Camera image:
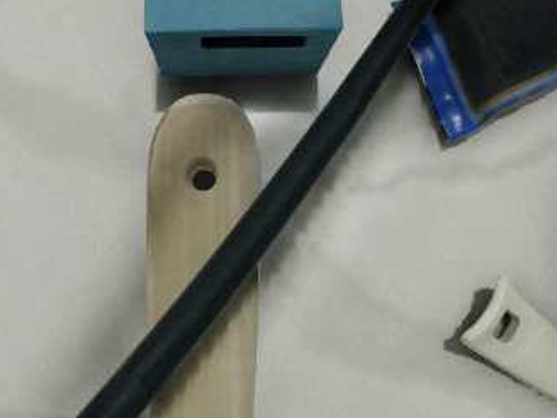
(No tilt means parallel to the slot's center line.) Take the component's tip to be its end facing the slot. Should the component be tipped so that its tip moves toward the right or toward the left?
Its tip should move toward the left.

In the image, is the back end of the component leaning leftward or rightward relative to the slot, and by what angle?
Leftward, 3°

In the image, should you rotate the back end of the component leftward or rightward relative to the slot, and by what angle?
Rightward, 3°

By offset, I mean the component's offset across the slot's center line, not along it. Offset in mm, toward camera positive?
5.0 mm

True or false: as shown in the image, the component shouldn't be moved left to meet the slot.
True

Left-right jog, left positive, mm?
-12.6 mm

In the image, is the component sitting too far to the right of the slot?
No
